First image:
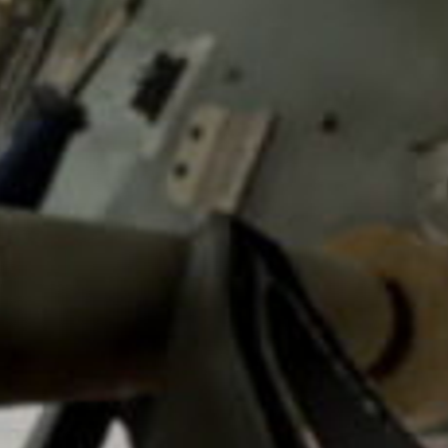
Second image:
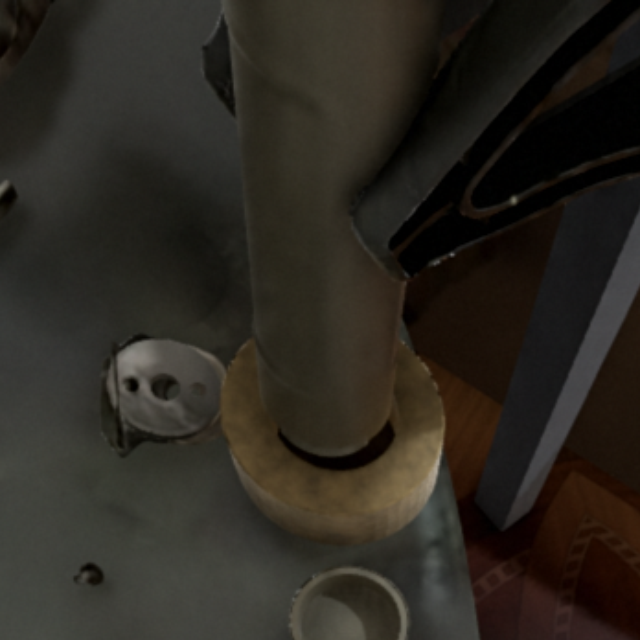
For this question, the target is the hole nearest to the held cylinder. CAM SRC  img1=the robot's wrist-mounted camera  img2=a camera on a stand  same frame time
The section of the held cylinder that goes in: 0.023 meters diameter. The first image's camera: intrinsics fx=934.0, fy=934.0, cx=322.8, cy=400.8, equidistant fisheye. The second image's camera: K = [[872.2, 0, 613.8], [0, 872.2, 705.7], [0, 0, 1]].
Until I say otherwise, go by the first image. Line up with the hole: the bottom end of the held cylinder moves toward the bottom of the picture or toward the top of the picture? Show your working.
Leading end at (350, 317), hole at (361, 327)
Gap along the axis ≈ 2.3 mm
Pushed straight in, it lands at (357, 318)
Its miss has a component of 8.1 px toward the top of the picture
Scale that way ≈ 4.94 px/mm
Offset = 8.1 / 4.94 = 1.6 mm
Final answer: Down
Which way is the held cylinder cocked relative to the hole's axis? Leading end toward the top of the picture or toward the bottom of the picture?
Up
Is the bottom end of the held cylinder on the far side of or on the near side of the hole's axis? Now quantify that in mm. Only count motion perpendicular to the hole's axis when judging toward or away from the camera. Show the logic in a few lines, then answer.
The first image: leading end at (350, 317), hole at (361, 327)
The second image: leading end at (326, 413), hole at (335, 411)
Let g be the gap along the axis, d the offset away from the first image's camera, and s the offset downward in the first image
s ≈ -1.6 mm
In the first image it looks 2.5 mm out along the axis: 0.53 g + 0.85 d + 0.01 s = 2.5
In the second image it looks -0.3 mm out along the axis: 0.44 g - 0.9 d - 0.05 s = -0.3
Solving: g = 2.3 mm, d = 1.5 mm
Final answer: Far side, 1.5 mm
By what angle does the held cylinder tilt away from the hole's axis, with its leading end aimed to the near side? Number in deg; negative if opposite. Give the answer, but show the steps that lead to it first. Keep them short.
If it were straight, the held cylinder would be seen about 33° from end-on
It's seen about 25° from end-on
Its back end leans 33 - 25 = 8° to the near side, so its leading end points to the far side
Final answer: -8
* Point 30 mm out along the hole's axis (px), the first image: (272, 312)
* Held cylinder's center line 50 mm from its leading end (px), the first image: (211, 313)
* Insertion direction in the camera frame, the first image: [0.56, 0.02, 0.83]
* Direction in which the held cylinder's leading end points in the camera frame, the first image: [0.45, -0.07, 0.89]
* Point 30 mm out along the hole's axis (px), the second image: (327, 324)
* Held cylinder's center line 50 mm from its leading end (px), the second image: (331, 202)
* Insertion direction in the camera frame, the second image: [-0.26, 0.15, 0.95]
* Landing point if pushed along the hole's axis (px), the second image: (326, 418)
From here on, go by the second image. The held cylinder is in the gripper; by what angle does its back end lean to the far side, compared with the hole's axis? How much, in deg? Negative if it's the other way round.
8
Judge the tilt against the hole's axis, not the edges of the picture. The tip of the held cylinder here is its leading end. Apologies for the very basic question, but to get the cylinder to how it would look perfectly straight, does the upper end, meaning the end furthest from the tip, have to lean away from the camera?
No
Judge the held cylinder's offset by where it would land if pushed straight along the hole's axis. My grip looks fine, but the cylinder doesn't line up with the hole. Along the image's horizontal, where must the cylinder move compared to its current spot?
To the right of it.
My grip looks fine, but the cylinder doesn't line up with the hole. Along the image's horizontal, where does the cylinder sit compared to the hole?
To the left of it.
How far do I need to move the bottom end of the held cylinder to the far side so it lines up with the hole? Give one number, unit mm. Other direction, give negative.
1.4
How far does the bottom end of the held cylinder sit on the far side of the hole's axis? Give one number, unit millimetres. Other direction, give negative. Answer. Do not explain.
-1.4
